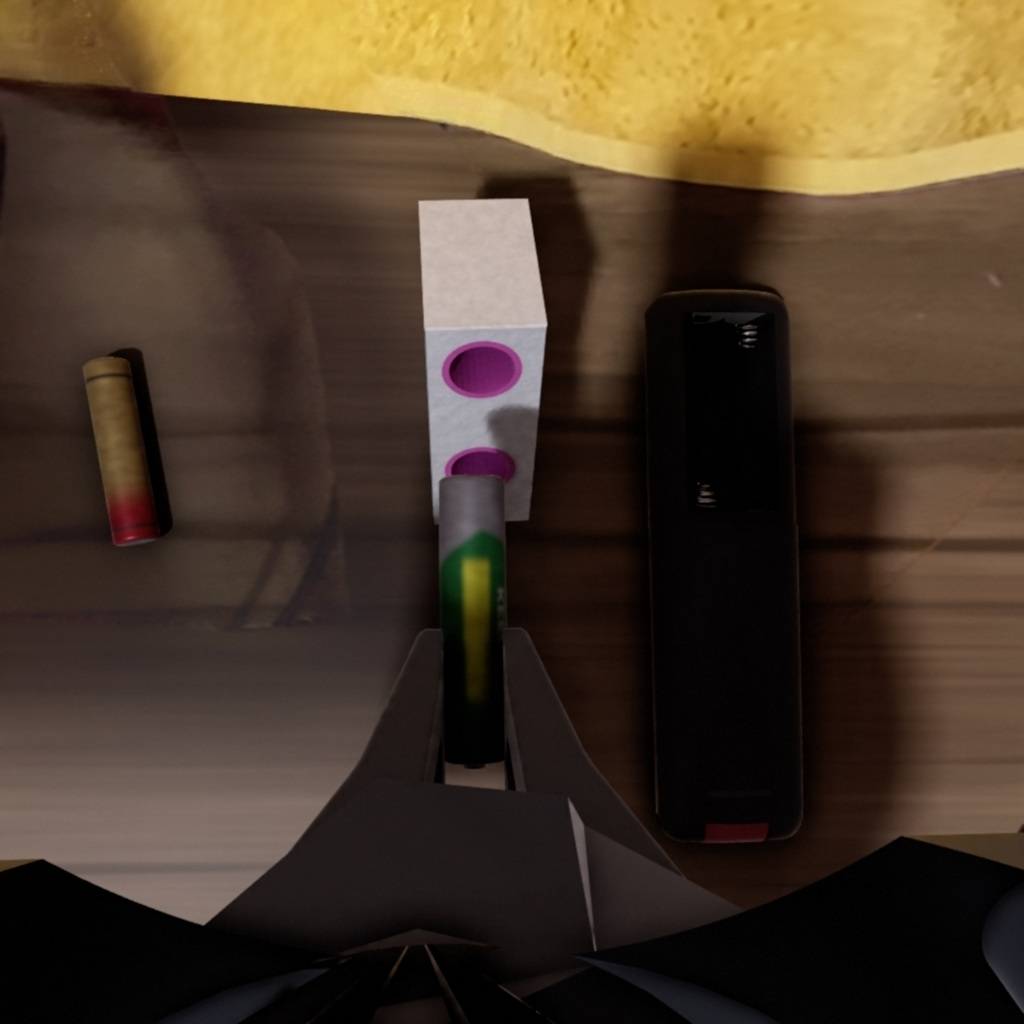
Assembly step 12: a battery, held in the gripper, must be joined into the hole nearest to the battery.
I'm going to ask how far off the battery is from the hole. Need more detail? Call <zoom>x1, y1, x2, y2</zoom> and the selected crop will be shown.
<zoom>150, 300, 680, 830</zoom>
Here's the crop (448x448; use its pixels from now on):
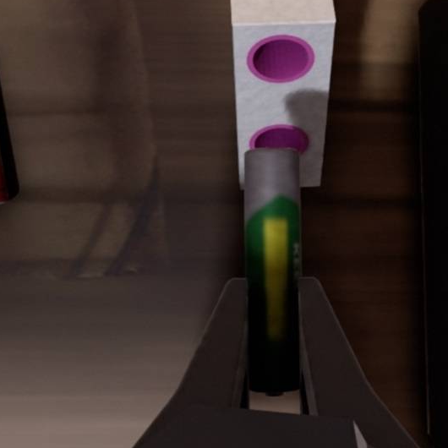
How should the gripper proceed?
Tilt the battery's tail end 4 deg right and 31 deg towards the camera, pivoting on its leading end. Shift the battery 3.3 mm right and 5.4 mm away from the camera. Then slide it straight in.
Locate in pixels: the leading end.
[271, 150]
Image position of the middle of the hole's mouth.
[280, 59]
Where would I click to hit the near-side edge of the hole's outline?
[279, 39]
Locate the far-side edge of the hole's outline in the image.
[282, 79]
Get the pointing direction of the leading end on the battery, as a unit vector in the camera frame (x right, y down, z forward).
[-0.02, -1.00, 0.09]
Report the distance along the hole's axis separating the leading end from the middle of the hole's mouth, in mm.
28.0 mm
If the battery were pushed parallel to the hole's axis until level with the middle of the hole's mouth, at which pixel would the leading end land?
[263, 42]
